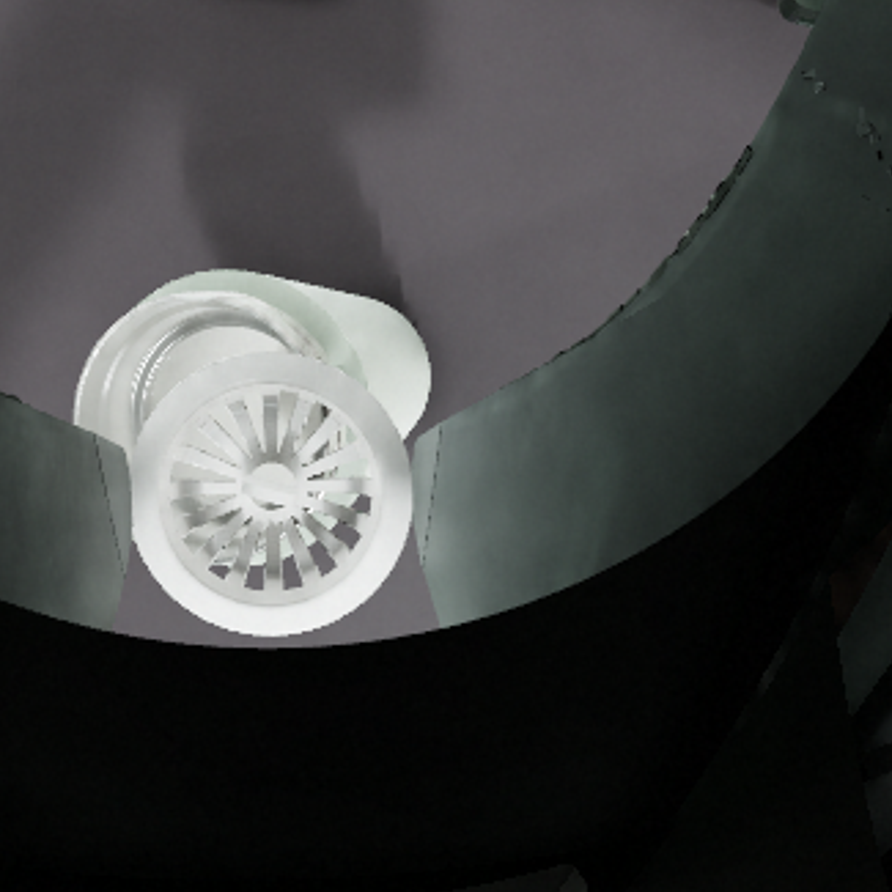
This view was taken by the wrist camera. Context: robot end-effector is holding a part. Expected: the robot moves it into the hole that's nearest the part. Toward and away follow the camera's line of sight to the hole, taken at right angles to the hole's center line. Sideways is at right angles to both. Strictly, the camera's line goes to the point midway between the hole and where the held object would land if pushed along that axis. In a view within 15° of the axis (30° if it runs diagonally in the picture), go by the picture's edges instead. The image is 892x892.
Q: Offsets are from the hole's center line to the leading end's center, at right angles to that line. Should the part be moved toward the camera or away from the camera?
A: away from the camera
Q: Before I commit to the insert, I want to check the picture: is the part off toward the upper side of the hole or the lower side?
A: It's off toward the lower side in the picture.
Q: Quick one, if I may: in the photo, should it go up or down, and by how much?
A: Up, 14.6 mm
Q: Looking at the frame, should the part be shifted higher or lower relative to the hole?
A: Higher
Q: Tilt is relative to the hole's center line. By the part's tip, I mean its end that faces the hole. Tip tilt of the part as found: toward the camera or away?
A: As found, the tip is tilted 16° away from the camera.
